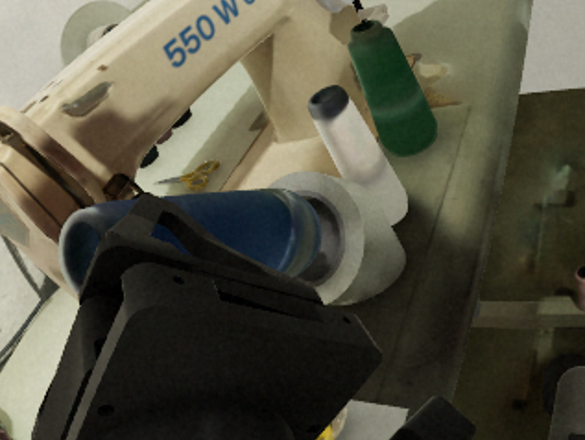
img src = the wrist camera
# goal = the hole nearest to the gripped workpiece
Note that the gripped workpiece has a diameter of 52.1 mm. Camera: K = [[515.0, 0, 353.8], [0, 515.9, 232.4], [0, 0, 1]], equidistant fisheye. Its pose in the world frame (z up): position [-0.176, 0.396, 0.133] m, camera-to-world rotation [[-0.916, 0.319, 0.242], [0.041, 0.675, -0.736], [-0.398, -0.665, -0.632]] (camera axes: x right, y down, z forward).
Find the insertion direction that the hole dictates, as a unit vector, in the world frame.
[-0.16, -0.64, -0.75]
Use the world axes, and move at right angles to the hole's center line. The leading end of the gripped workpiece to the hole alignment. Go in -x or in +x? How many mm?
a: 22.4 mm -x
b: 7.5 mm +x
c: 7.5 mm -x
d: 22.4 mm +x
b
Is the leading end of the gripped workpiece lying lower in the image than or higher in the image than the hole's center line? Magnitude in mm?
3.8 mm higher
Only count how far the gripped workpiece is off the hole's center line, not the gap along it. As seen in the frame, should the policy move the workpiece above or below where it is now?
Below
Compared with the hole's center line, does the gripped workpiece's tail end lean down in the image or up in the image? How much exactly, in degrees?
4 deg down
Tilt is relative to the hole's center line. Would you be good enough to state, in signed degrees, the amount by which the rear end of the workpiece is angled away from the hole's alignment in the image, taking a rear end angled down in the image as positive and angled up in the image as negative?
+4°
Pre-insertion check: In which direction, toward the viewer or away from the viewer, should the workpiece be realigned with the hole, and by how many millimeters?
Away from the viewer, 6.7 mm
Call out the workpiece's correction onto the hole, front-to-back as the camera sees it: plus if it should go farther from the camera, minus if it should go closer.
+6.7 mm
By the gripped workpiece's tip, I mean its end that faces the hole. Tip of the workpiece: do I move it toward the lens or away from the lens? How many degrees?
Toward the lens, 3°
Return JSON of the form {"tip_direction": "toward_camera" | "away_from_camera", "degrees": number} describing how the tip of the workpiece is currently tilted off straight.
{"tip_direction": "away_from_camera", "degrees": 3}
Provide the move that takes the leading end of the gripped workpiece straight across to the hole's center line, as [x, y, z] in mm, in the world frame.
[7.5, 0.1, -1.7]
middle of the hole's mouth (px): (300, 239)
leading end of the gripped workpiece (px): (286, 233)
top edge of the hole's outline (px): (302, 195)
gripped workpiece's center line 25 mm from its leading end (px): (263, 235)
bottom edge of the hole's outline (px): (299, 284)
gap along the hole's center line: 27.7 mm
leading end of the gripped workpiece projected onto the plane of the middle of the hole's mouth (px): (309, 234)
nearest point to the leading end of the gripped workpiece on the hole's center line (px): (276, 239)
